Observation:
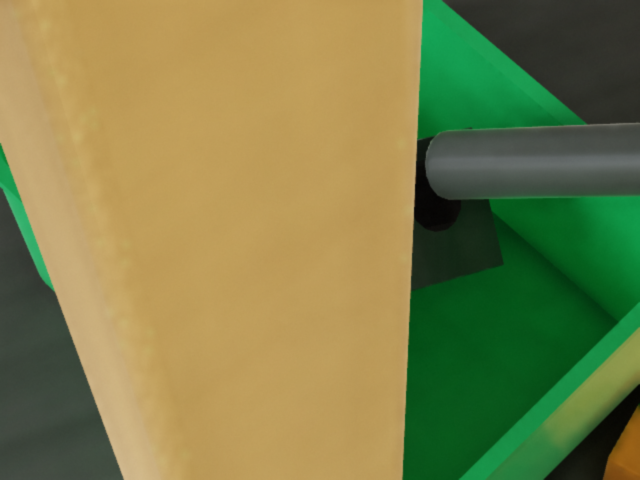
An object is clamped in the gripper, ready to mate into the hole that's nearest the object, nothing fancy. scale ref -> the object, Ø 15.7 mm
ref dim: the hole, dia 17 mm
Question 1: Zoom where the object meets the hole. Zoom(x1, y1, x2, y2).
zoom(250, 0, 640, 390)
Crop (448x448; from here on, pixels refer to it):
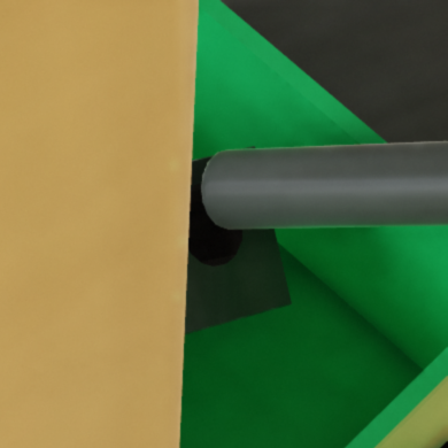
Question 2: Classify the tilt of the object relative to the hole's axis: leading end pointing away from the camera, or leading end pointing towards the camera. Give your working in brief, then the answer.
Leading end at (220,189)
50 mm back along its center line: (434,183)
If it were straight, that would be at (400,149)
The difference has a component of 31.7 px away from the camera
At about 3.64 px/mm, that's 31.7 / 3.64 = 8.7 mm
Its tail end leans asin(8.7 / 50) = 10° that way, so its leading end points towards the camera
Final answer: Towards
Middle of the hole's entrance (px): (211,224)
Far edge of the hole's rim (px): (241,217)
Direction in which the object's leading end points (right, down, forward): [-0.78, 0.00, 0.63]
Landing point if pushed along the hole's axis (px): (201,193)
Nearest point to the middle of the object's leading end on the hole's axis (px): (230,220)
